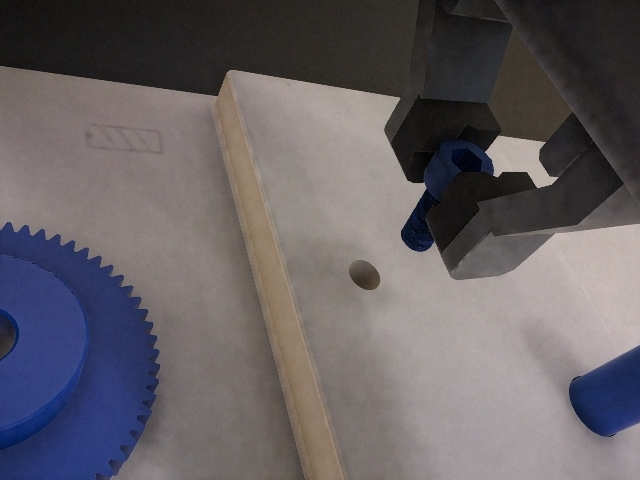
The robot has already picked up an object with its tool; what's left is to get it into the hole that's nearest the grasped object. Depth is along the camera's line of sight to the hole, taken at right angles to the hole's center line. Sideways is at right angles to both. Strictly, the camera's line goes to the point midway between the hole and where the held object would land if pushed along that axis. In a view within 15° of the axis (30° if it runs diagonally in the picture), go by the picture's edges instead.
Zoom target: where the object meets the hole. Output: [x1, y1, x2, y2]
[300, 130, 500, 330]
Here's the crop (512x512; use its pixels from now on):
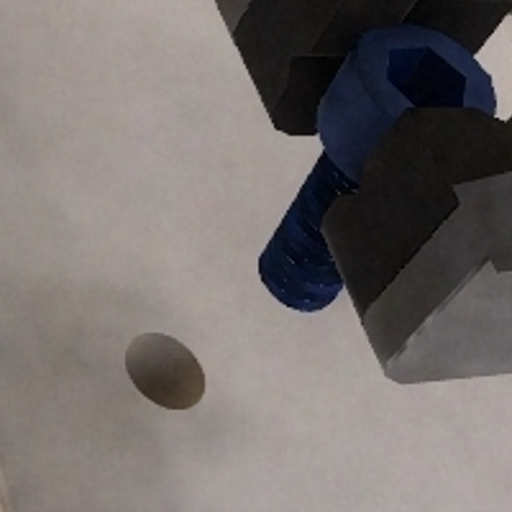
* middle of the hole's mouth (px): (166, 369)
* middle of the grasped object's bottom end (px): (296, 279)
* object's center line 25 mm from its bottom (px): (412, 110)
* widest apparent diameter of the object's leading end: 86 px
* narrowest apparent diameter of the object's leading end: 63 px

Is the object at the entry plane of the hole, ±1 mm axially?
no
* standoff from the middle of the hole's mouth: 14.9 mm
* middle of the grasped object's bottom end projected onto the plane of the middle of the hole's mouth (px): (220, 360)

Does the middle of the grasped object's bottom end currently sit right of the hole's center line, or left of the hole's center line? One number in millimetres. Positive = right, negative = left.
3.5

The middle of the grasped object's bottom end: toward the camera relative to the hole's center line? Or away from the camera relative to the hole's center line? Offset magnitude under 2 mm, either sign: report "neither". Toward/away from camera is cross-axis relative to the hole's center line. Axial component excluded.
away

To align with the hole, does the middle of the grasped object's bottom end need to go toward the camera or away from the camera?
toward

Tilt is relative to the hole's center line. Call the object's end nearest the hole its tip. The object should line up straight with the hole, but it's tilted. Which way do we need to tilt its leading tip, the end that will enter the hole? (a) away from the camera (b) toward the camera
b

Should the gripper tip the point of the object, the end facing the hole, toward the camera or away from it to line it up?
Toward the camera

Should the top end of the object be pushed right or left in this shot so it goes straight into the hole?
Right.
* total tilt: 9.8 deg
